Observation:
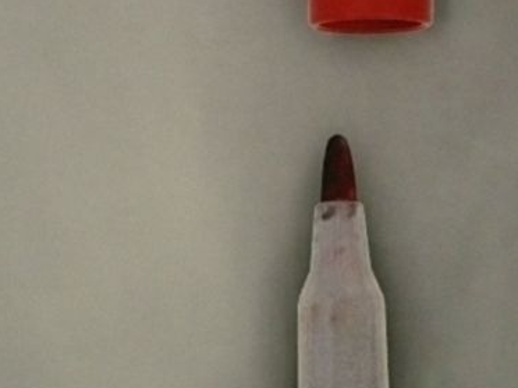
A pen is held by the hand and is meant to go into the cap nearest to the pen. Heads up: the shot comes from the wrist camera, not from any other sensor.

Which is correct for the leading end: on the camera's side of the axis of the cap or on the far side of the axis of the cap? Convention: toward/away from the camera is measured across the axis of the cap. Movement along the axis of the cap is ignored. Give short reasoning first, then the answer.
Leading end at (337, 134), cap at (370, 26)
Gap along the axis ≈ 9.3 mm
Pushed straight in, it lands at (336, 37)
Its miss has a component of 10.8 px away from the camera
Scale that way ≈ 1.37 px/mm
Offset = 10.8 / 1.37 = 7.9 mm
Final answer: Far side
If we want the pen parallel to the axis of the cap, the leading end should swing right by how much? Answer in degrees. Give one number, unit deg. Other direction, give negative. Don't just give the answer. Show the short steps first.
Leading end at (337, 134)
20 mm back along its center line: (342, 342)
If it were straight, that would be at (338, 339)
The difference has a component of 4.4 px right
At about 10.39 px/mm, that's 4.4 / 10.39 = 0.4 mm
Its tail end leans asin(0.4 / 20) = 1° that way, so its leading end points left
Final answer: 1
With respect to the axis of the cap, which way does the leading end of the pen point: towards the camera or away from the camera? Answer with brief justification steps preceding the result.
If it were straight, the pen would be seen about 89° from end-on
It's seen about 76° from end-on
Its tail end leans 89 - 76 = 13° towards the camera, so its leading end points away from the camera
Final answer: Away
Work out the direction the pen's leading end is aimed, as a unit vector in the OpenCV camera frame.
[-0.02, -0.99, 0.13]
